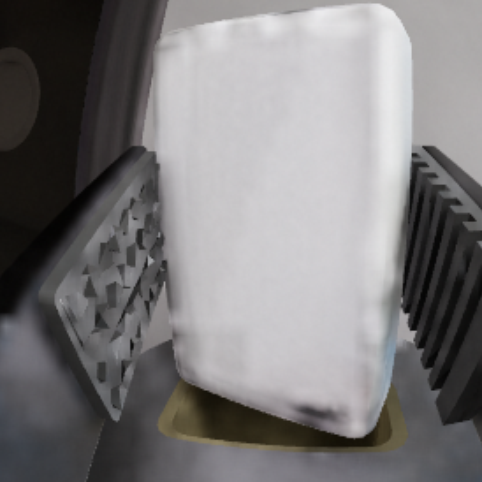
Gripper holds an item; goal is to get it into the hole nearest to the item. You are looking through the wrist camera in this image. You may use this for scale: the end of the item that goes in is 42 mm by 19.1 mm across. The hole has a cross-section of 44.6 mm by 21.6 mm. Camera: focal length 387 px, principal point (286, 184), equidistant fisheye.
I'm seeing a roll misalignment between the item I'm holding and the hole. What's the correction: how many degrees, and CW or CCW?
20° CCW
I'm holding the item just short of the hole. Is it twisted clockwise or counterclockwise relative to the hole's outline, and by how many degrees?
Clockwise, 20 degrees.
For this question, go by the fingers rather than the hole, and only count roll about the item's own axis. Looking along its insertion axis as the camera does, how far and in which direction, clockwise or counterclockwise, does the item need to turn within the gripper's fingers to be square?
It needs to turn 27° counterclockwise in the fingers.
